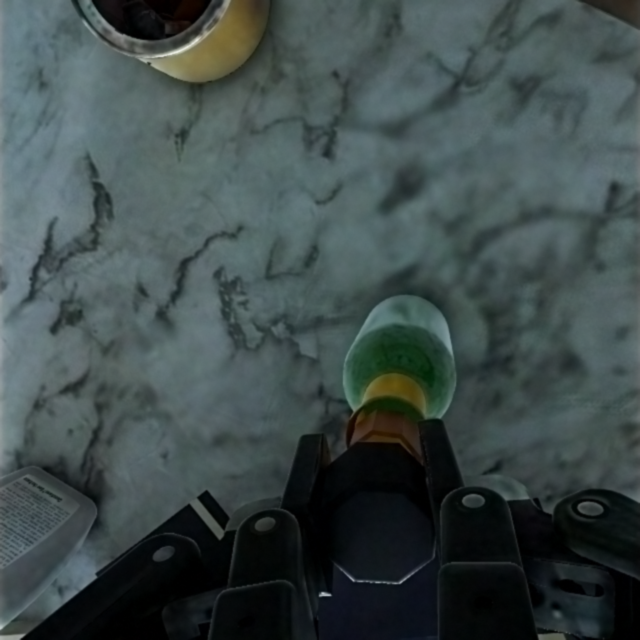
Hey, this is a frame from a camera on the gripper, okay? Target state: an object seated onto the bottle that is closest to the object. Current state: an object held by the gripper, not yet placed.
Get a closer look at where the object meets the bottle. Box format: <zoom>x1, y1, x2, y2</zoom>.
<zoom>290, 390, 480, 580</zoom>
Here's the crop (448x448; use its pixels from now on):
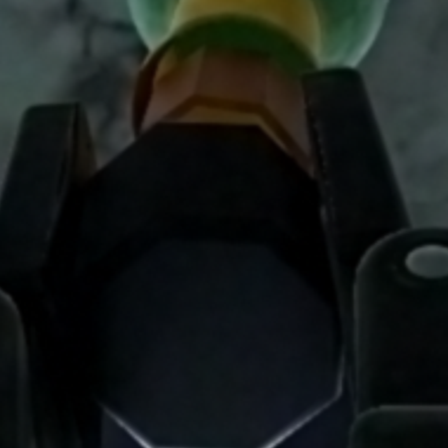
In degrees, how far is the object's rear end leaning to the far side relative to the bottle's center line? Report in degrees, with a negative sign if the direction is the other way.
3
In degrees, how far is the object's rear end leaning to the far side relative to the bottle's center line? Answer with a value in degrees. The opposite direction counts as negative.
3
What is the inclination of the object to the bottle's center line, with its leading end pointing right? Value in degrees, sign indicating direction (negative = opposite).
-7
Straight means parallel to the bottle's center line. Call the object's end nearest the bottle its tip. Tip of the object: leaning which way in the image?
Left
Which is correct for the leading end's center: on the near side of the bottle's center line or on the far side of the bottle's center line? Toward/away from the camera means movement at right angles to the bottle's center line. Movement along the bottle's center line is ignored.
near side
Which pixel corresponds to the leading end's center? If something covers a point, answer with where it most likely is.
(203, 222)
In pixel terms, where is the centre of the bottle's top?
(220, 179)
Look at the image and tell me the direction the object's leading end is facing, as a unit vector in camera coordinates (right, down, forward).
[0.07, -0.26, 0.96]
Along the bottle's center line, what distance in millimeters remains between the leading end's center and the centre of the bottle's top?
17.8 mm
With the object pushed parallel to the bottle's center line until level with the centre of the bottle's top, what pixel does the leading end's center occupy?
(216, 153)
